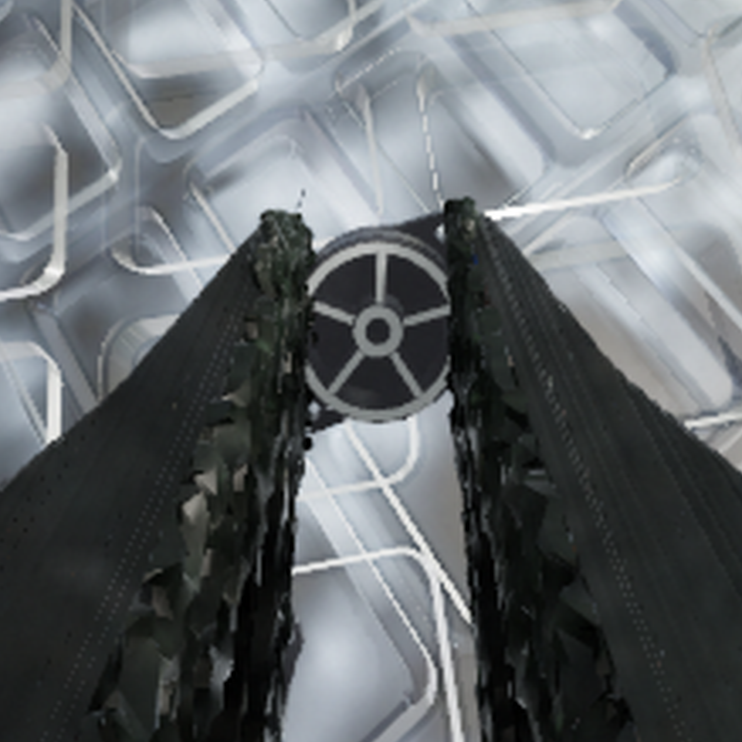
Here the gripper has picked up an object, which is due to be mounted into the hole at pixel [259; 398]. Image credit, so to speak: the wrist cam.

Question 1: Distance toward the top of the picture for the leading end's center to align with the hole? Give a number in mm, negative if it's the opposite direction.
-6
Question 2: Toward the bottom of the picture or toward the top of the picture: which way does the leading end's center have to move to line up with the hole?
Down
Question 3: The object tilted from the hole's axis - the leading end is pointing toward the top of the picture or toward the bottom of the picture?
Up
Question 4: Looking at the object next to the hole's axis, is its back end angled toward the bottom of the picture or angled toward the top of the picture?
Down
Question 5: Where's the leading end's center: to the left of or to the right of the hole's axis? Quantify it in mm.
17 mm right
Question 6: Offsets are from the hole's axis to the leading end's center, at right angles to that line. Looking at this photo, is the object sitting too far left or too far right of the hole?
It's sitting too far right.
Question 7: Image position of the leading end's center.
[379, 314]
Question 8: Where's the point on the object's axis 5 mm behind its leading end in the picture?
[378, 327]
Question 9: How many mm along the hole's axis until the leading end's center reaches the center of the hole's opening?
Can't tell exactly when looking along the axis: probably 29 to 44 mm. A side view would settle it.
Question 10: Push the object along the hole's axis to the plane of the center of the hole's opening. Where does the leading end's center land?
[384, 354]
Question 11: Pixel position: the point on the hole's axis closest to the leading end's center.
[217, 369]
